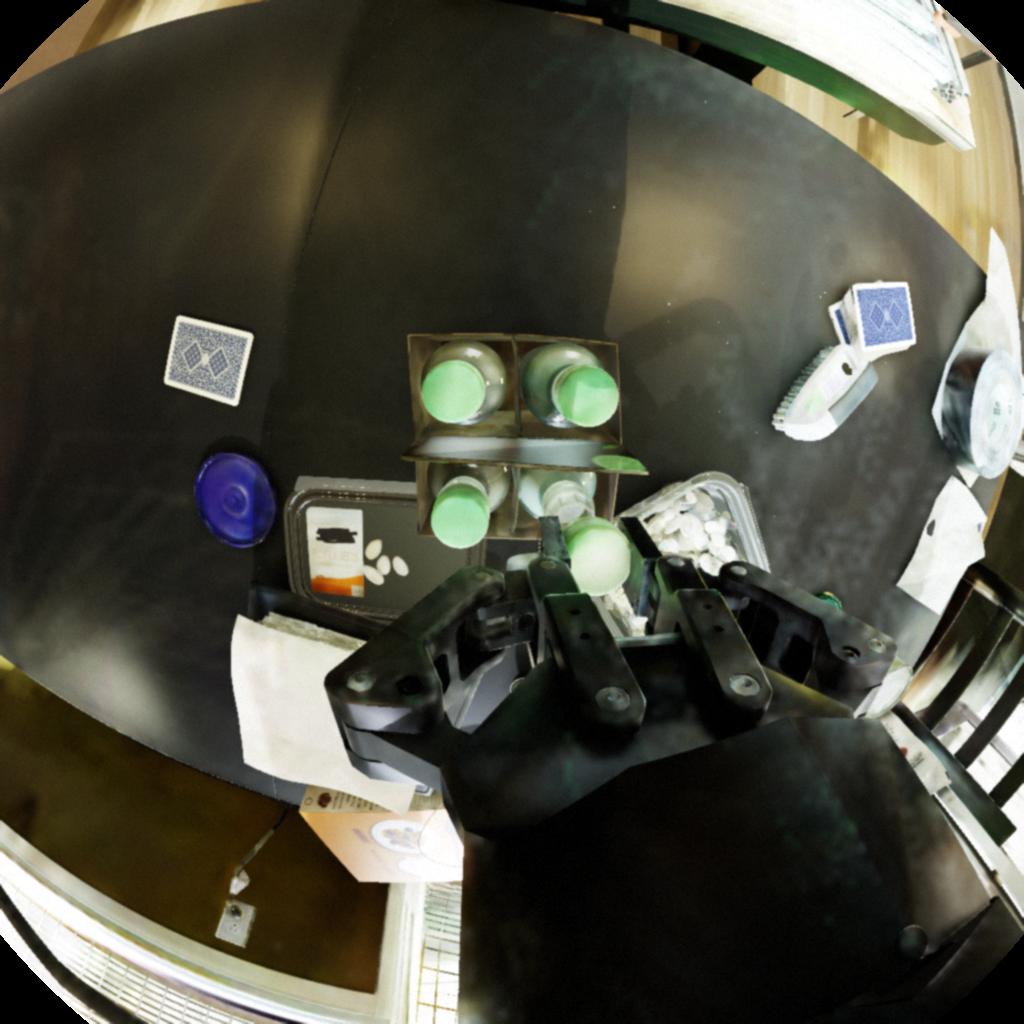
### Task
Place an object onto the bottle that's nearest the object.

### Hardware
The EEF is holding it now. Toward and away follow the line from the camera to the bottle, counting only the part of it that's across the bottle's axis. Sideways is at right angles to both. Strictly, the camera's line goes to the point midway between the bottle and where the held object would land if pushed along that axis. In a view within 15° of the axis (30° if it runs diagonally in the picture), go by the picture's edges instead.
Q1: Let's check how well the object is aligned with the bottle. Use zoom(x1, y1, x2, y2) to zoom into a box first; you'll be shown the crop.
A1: zoom(500, 450, 670, 620)
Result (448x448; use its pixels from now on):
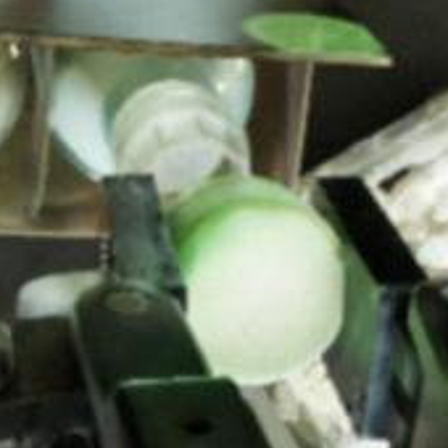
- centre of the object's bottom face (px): (233, 262)
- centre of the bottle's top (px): (196, 195)
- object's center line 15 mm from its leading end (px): (254, 289)
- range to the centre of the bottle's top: 20.3 cm
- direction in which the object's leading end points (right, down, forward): [-0.02, -0.15, 0.99]
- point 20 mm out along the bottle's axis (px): (217, 241)
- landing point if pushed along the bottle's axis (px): (194, 178)
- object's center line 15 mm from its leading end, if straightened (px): (254, 309)
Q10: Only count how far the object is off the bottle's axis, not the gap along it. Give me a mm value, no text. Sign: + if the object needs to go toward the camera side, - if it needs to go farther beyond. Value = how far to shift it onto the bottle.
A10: -3.0
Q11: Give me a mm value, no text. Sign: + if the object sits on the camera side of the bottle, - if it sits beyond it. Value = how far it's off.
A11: 3.0
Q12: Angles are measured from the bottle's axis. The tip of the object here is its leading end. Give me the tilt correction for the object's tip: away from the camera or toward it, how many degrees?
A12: Toward the camera, 10°
